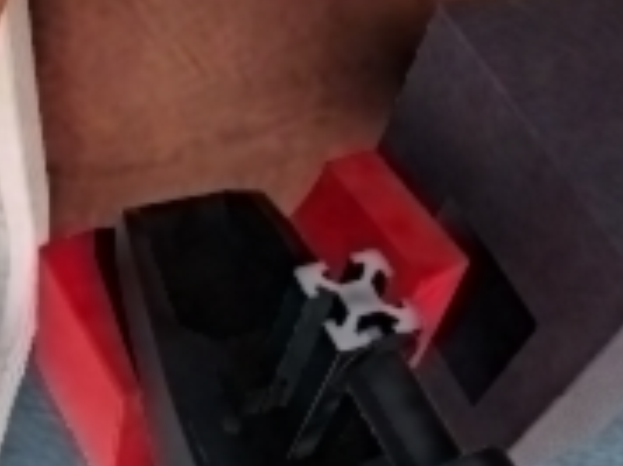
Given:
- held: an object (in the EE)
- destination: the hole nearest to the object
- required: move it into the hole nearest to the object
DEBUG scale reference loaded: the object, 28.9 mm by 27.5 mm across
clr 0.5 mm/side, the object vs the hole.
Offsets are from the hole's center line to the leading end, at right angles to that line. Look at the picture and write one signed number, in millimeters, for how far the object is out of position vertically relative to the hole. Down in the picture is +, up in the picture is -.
-11.3 mm
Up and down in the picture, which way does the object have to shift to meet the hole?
Down
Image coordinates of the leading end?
(395, 259)
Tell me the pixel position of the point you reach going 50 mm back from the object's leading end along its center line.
(132, 356)
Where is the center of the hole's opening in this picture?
(462, 304)
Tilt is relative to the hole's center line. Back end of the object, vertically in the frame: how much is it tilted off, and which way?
3°, down
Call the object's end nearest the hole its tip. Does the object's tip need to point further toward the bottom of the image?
Yes
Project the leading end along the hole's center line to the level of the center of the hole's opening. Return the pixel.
(444, 243)
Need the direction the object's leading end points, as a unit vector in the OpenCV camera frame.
[0.78, -0.23, 0.58]
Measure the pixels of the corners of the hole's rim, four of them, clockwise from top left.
(449, 192), (539, 325), (473, 407), (398, 286)
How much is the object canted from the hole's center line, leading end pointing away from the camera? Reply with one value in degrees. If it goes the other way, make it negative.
5
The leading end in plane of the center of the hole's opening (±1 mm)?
No
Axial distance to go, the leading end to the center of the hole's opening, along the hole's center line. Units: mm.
10.6 mm
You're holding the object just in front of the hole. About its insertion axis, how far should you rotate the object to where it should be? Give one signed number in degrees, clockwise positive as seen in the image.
+6°
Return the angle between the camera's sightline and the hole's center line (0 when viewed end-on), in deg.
57°
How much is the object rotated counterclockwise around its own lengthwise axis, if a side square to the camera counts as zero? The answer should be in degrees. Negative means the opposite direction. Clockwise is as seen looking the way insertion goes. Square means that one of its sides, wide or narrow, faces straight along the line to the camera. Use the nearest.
30
